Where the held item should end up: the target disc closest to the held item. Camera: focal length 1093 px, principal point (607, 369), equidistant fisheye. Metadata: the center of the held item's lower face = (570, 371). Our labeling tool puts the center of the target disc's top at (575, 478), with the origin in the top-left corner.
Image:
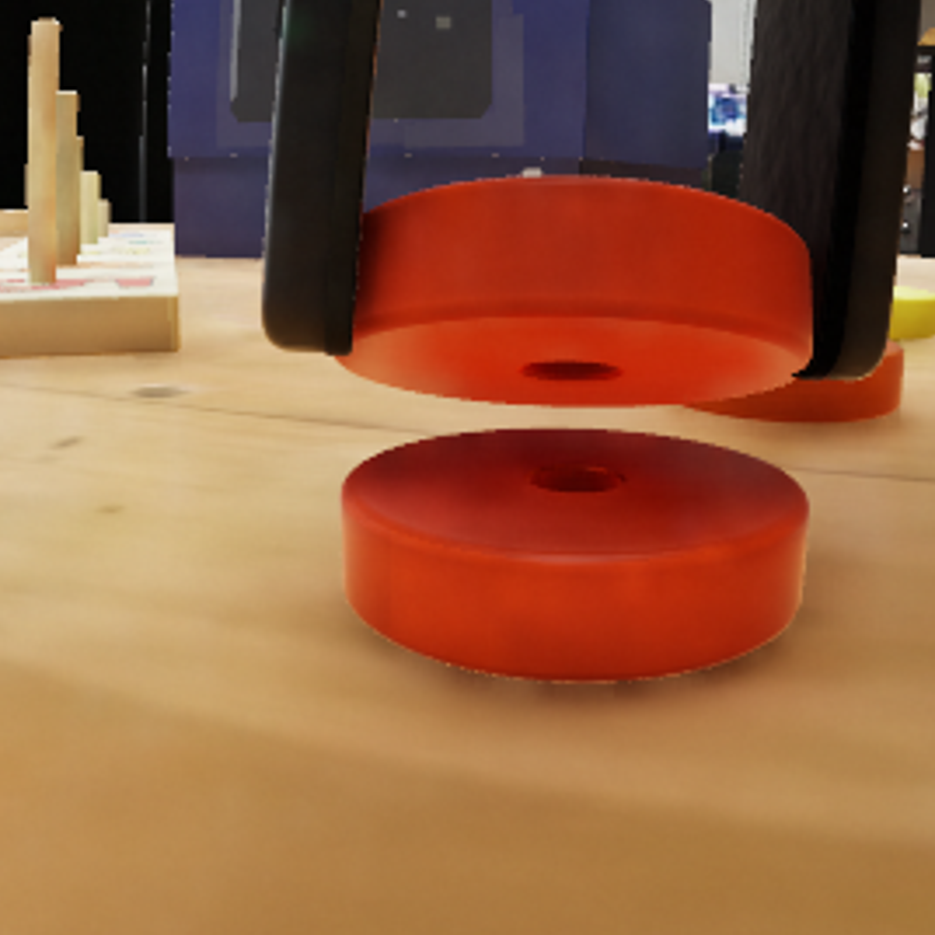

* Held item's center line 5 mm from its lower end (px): (571, 308)
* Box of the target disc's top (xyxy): [341, 425, 809, 557]
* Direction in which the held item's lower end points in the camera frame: [-0.01, 0.98, -0.19]
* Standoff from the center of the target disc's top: 8.7 mm
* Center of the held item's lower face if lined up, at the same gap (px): (578, 370)
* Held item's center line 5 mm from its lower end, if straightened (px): (572, 307)
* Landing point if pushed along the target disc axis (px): (567, 481)
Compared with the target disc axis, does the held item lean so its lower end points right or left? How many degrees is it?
Right, 0.6°
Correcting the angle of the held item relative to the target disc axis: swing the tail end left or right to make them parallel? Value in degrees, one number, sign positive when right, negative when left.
0.6
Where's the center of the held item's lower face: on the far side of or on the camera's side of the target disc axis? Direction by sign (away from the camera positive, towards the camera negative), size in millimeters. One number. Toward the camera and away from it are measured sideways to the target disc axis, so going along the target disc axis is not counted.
-0.8
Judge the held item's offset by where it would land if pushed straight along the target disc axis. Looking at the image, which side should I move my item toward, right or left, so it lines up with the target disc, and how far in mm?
Right, 0.6 mm
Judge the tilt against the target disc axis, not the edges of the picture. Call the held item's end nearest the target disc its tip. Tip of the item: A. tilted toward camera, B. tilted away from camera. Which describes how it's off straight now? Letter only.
A
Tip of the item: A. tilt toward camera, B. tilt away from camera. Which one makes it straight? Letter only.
B
